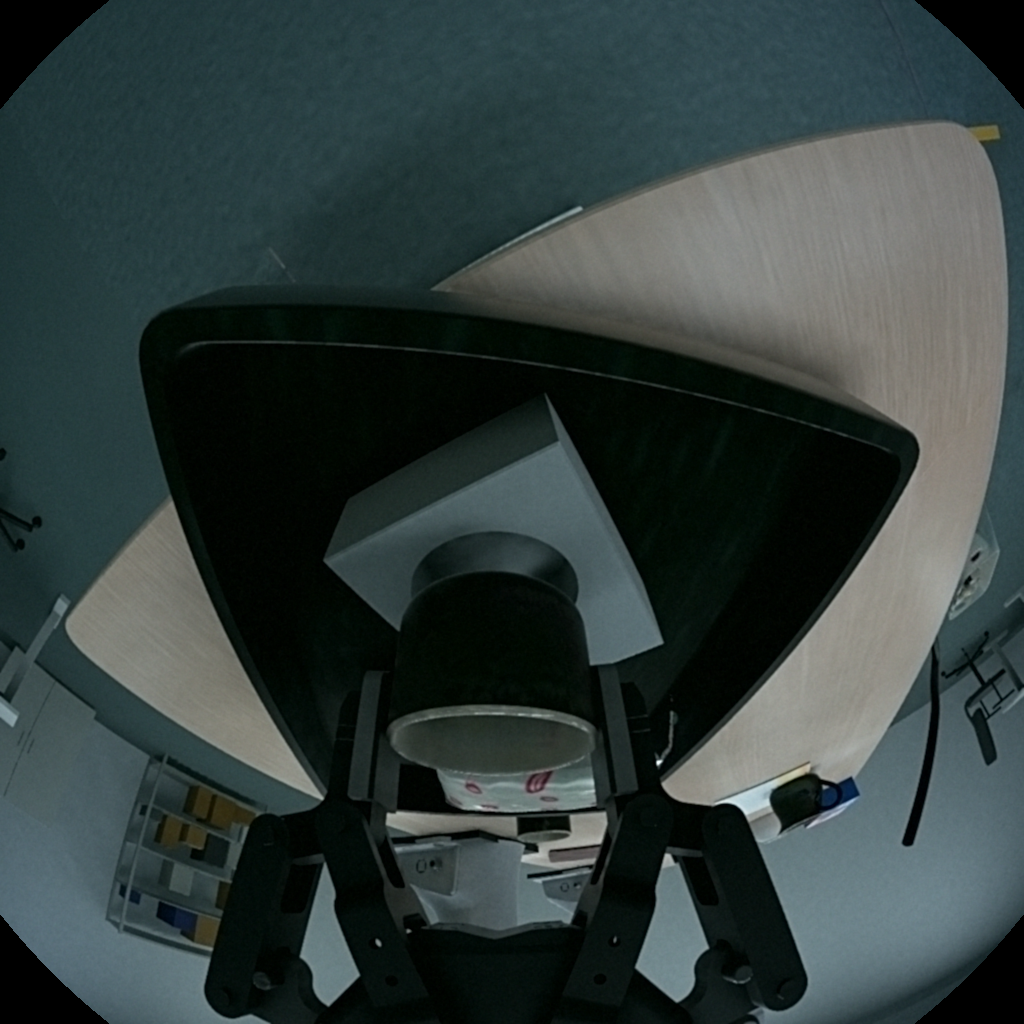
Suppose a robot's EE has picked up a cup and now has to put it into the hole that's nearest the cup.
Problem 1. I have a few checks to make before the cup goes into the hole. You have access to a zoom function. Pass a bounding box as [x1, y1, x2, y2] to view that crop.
[330, 440, 700, 810]
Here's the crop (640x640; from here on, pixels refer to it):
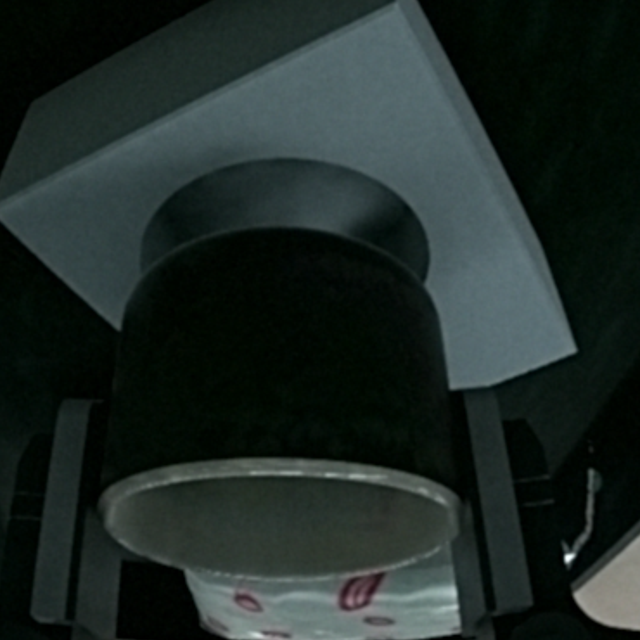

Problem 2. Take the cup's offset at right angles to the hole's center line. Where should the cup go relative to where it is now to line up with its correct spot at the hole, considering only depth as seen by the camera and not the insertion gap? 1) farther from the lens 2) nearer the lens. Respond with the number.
1

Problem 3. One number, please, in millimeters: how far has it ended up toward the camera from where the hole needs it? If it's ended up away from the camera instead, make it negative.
+3 mm

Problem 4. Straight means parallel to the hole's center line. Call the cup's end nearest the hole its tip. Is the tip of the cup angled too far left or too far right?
Too far right

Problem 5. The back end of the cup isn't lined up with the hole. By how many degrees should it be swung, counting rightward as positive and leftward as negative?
+2°

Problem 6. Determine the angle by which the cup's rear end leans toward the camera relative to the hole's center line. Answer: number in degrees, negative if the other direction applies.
-5

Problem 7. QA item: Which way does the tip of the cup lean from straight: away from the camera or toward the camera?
The tip leans 5° toward the camera.
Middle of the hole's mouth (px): (285, 271)
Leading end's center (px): (281, 309)
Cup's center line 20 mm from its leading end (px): (280, 405)
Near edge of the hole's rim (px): (283, 157)
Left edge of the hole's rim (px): (139, 272)
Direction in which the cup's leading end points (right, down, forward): [-0.01, -0.67, 0.74]
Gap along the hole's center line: 12 mm
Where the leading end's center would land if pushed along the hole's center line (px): (280, 261)
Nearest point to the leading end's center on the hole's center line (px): (286, 319)
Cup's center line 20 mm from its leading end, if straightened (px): (283, 399)
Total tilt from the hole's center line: 6 deg
